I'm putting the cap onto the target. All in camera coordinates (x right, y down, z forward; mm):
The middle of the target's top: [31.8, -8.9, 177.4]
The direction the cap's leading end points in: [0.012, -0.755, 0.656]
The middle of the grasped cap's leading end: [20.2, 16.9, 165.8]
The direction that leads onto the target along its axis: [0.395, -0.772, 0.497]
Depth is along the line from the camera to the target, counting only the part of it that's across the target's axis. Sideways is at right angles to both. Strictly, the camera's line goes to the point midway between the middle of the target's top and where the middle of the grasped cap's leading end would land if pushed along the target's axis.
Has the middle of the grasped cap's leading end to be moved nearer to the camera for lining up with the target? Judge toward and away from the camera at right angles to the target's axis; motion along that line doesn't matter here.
yes

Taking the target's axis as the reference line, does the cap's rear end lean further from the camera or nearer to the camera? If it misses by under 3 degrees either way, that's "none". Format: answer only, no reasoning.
nearer

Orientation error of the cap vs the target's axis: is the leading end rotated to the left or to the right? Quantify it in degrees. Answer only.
left, 22 degrees
